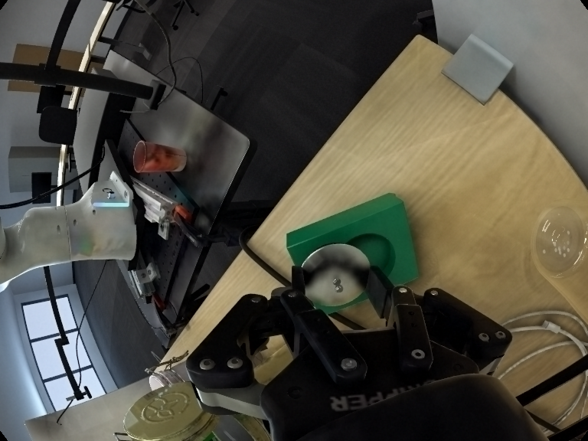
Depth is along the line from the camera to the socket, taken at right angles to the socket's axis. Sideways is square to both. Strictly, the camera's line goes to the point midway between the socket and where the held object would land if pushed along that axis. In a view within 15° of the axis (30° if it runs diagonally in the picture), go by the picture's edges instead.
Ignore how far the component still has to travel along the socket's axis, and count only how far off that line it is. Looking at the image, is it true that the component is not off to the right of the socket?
Yes

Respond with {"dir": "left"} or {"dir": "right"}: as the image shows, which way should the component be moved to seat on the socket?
{"dir": "right"}

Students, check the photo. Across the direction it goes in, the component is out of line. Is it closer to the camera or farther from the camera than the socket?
Closer

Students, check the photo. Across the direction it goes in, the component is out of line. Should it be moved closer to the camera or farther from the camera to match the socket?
Farther
